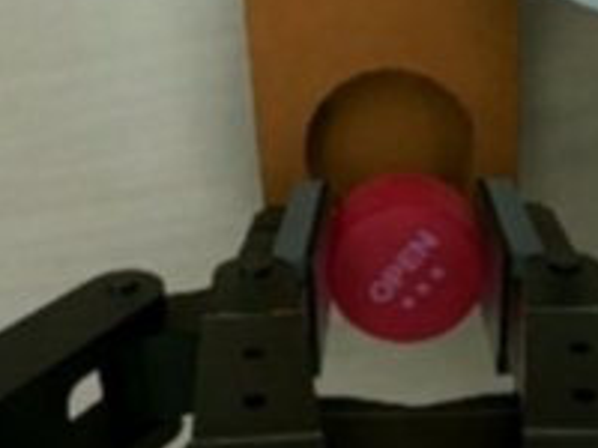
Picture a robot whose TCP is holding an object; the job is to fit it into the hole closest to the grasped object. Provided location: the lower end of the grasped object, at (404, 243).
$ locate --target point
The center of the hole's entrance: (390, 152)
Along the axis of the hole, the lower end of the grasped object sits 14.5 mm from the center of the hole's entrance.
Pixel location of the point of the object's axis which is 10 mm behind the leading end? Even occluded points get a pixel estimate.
(405, 266)
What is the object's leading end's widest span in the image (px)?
151 px
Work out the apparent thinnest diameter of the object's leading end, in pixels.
135 px
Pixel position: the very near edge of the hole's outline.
(385, 69)
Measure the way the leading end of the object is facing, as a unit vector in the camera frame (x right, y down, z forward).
[-0.01, -0.23, 0.97]
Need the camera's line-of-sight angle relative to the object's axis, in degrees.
25.1°
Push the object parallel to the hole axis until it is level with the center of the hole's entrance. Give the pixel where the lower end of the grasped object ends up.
(402, 211)
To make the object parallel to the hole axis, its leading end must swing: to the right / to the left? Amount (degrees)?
Left, 0.6°
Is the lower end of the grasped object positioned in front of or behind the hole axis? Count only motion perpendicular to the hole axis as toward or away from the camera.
Behind
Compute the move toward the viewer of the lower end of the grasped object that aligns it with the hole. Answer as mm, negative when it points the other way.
+13
